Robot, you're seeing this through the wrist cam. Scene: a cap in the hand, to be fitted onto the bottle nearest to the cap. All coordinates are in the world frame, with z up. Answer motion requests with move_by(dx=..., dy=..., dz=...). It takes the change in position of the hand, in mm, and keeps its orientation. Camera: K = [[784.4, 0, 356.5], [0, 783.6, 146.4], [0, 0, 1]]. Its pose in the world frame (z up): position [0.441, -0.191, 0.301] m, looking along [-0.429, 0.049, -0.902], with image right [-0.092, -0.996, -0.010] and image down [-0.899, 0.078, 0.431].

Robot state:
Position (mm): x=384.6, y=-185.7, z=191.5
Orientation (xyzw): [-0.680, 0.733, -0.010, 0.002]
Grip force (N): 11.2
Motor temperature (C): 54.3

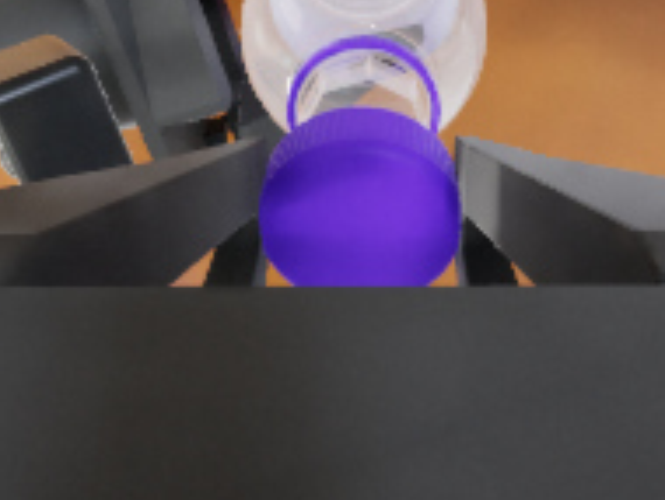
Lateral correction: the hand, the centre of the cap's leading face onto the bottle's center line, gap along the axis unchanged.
move_by(dx=-0.6, dy=-0.4, dz=0.0)

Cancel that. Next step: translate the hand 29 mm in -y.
move_by(dx=0.0, dy=-29.0, dz=0.0)
